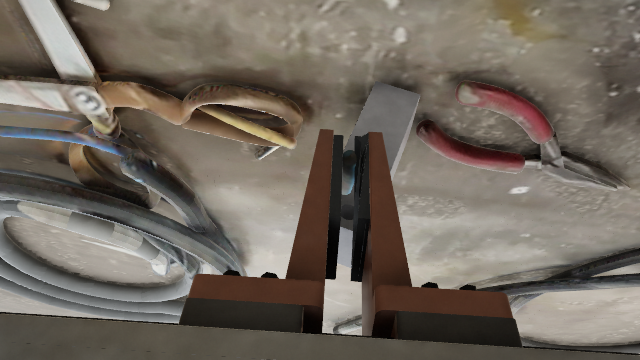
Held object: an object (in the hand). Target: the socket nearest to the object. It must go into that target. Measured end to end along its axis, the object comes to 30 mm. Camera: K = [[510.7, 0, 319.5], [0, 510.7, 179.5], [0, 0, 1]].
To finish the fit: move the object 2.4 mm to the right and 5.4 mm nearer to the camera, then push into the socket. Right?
Not yet. Swing the object's back end 12° further from the camera, pivoting on its leading end. Then make that move, and slide it straight in.
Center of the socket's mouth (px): (348, 212)
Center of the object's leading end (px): (344, 190)
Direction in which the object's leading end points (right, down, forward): [-0.01, 0.38, 0.93]
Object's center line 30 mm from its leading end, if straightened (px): (352, 138)
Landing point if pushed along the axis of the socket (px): (343, 198)
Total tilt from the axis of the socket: 12°
